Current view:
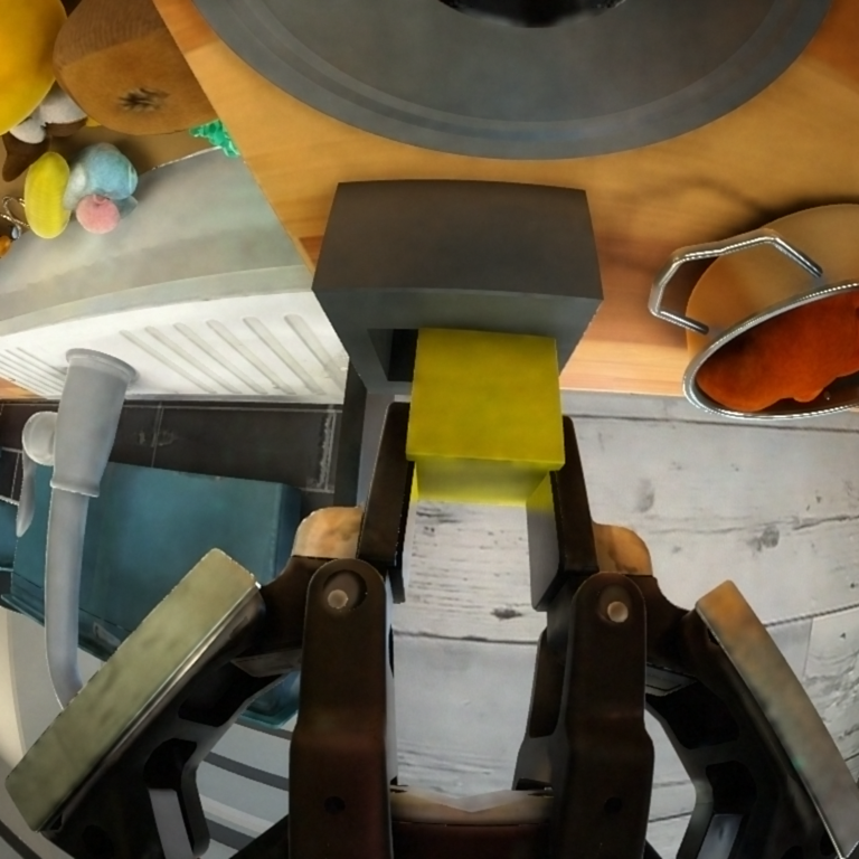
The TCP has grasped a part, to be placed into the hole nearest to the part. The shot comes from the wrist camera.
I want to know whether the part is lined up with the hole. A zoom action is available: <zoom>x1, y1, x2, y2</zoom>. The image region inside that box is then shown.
<zoom>360, 200, 750, 590</zoom>
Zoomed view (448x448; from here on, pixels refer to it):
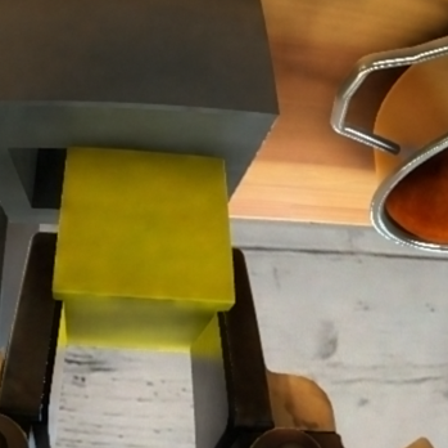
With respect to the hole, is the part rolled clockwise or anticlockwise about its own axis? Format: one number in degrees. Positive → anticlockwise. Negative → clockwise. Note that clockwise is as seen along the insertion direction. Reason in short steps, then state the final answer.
Across its leading end, its midline runs from (68, 190) to (206, 200)
Matched to the hole, that would run from (69, 191) to (207, 198)
So it's rolled about 3° clockwise
So: -3
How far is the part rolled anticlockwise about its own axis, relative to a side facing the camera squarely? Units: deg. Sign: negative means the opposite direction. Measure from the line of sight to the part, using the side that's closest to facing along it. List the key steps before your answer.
Across its leading end, its midline runs from (68, 190) to (206, 200)
Square to the camera, that would run from (69, 193) to (208, 196)
So it's rolled about 5° clockwise
So: -5
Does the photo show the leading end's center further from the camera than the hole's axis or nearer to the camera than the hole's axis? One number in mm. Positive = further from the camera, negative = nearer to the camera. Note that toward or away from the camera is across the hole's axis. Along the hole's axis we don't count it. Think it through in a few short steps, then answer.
Leading end at (138, 194), hole at (92, 184)
Gap along the axis ≈ 3.3 mm
Pushed straight in, it lands at (139, 180)
Its miss has a component of 6.0 px nearer to the camera
Scale that way ≈ 1.94 px/mm
Offset = 6.0 / 1.94 = 3.1 mm
So: -3.1
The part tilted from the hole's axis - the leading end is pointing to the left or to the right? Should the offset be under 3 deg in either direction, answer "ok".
ok
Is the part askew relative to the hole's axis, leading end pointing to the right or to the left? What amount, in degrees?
0 deg
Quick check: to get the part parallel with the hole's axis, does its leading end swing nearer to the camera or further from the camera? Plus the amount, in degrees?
10 deg nearer
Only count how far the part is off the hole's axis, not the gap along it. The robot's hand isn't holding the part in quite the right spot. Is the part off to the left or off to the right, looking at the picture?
It's off to the right.
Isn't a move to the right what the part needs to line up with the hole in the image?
No
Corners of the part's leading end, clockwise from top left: (67, 145), (224, 157), (192, 234), (70, 225)
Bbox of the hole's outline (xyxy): [6, 147, 174, 214]
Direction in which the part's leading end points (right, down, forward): [0.07, -0.90, 0.42]
